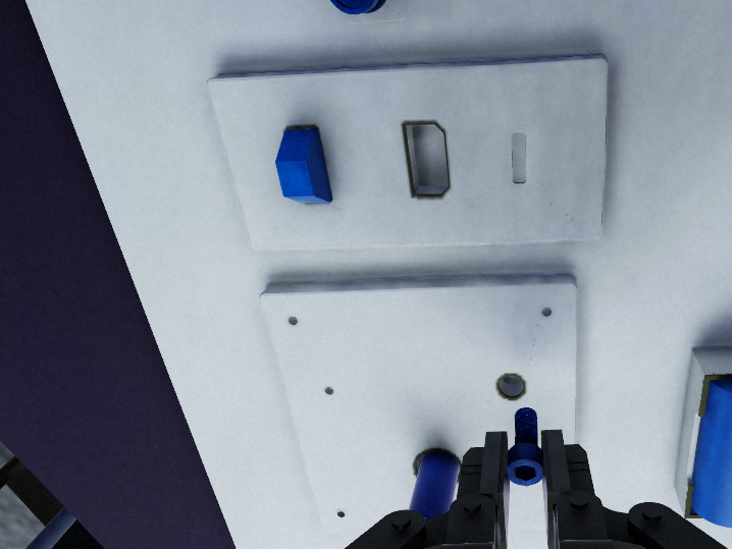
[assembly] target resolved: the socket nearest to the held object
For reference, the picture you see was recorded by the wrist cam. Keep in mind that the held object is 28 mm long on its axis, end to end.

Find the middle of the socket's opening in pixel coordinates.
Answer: (511, 386)

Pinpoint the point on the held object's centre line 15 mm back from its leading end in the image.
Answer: (525, 444)

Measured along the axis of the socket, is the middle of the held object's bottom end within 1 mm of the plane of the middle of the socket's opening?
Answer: No

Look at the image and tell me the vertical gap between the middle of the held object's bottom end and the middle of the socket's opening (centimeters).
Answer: 2.00

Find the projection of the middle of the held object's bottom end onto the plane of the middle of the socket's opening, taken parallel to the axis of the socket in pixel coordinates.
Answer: (526, 386)

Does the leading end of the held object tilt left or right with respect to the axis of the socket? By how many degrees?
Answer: 1° left

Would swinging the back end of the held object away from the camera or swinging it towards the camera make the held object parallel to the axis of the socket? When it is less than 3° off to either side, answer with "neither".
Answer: Towards

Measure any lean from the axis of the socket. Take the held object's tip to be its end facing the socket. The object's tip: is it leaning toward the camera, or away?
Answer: toward
